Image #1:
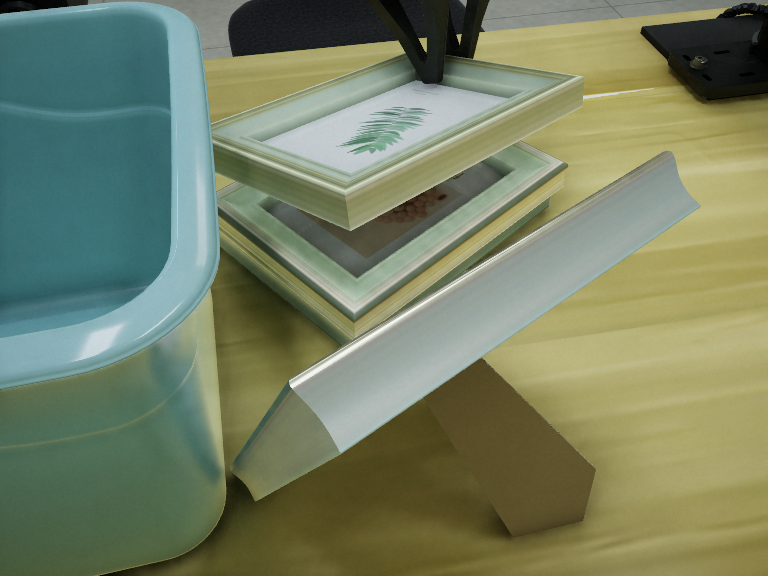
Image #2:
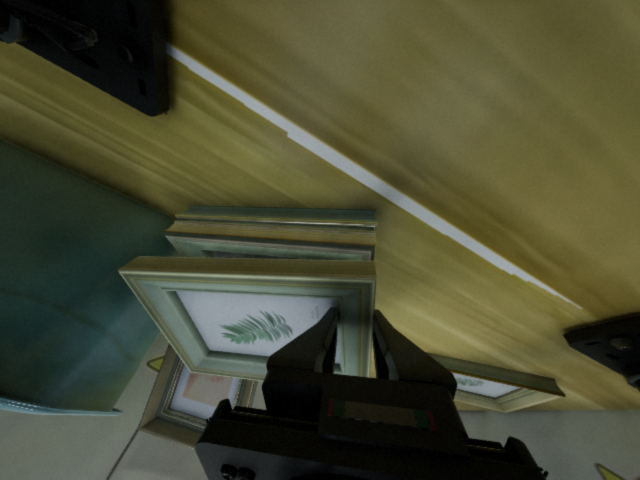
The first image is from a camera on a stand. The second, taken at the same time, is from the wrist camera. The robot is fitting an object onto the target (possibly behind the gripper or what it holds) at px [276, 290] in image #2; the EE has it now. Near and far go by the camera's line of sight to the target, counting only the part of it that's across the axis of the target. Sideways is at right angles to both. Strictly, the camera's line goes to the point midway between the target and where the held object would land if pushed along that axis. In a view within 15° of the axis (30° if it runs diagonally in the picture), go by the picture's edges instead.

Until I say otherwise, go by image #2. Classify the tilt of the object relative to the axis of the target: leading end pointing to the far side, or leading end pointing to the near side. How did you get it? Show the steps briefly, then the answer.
If it were straight, the object would be seen about 70° from end-on
It's seen about 56° from end-on
Its rear end leans 70 - 56 = 14° to the near side, so its leading end points to the far side
Answer: far side
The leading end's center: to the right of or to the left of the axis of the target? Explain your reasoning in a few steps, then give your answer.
Leading end at (264, 320), target at (276, 290)
Gap along the axis ≈ 32.9 mm
Pushed straight on, it lands at (277, 290)
Its miss has a component of 1.5 px right
Scale that way ≈ 0.96 px/mm
Offset = 1.5 / 0.96 = 1.6 mm
Answer: right
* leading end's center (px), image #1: (390, 135)
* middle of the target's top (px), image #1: (388, 179)
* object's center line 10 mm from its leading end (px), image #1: (389, 119)
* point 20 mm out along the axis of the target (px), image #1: (388, 153)
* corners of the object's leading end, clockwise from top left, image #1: (193, 163), (415, 75), (582, 107), (350, 231)
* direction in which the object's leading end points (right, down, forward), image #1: [0.10, 0.83, 0.55]
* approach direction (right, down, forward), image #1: [0.02, 0.69, 0.72]
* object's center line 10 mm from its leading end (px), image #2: (260, 329)
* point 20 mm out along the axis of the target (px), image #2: (268, 307)
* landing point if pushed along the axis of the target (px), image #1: (391, 178)
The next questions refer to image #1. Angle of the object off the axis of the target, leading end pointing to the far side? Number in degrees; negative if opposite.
-13
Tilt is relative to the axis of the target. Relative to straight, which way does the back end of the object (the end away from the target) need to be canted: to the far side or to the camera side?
Camera side
